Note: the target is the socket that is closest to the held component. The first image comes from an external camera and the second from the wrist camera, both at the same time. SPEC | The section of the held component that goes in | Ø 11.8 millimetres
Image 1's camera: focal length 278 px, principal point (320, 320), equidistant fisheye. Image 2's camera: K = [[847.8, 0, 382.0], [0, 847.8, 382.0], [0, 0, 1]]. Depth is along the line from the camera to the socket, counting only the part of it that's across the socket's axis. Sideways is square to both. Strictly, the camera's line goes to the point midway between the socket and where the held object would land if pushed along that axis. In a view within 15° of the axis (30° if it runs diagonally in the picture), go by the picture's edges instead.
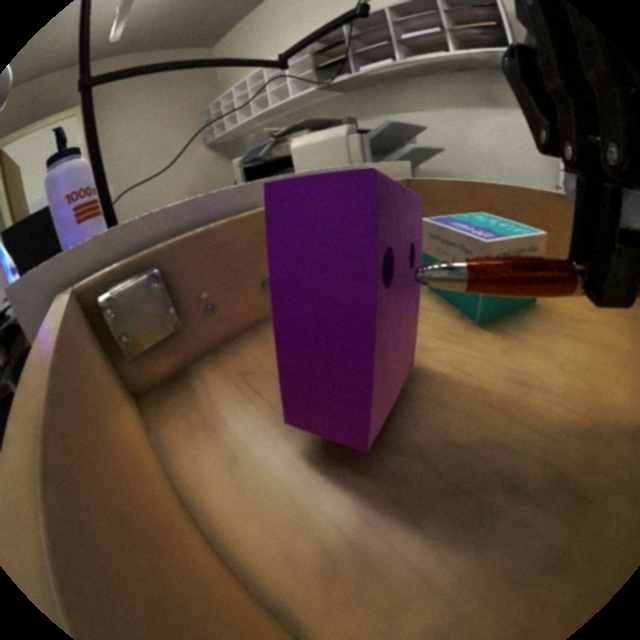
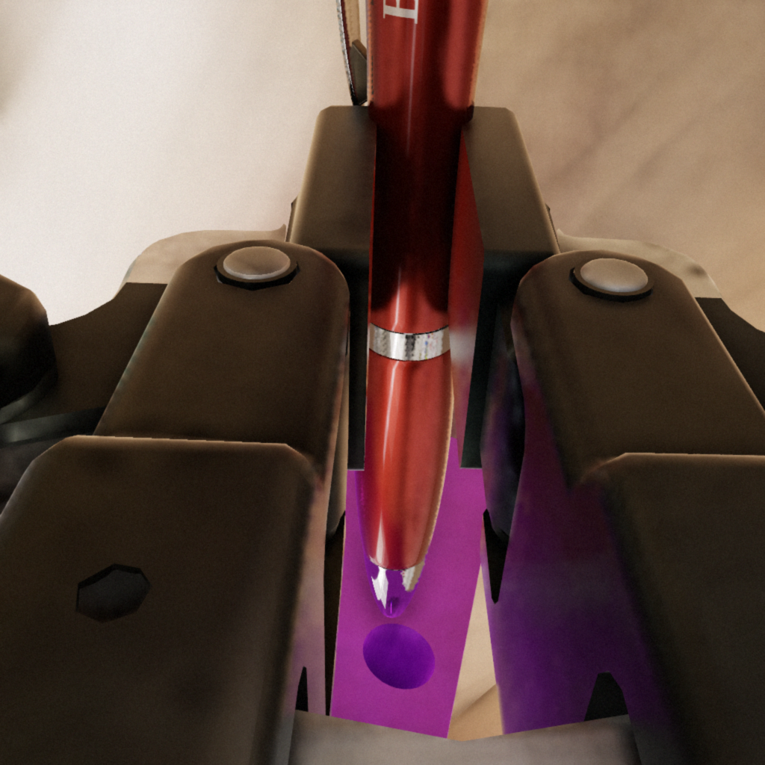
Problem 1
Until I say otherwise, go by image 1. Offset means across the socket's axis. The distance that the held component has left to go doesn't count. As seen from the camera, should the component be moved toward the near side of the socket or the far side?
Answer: near
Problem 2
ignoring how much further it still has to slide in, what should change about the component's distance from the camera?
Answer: make it closer
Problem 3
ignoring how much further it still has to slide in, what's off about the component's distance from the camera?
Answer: it's too far
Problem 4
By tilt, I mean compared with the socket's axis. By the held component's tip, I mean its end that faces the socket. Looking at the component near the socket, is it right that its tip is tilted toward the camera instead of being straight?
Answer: Yes
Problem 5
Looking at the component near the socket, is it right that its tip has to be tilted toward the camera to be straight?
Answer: No
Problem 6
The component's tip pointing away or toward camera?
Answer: toward
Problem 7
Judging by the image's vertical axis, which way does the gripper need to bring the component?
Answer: Up
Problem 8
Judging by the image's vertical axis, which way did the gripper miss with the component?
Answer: Down
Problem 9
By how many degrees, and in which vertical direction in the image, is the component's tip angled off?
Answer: 6° down
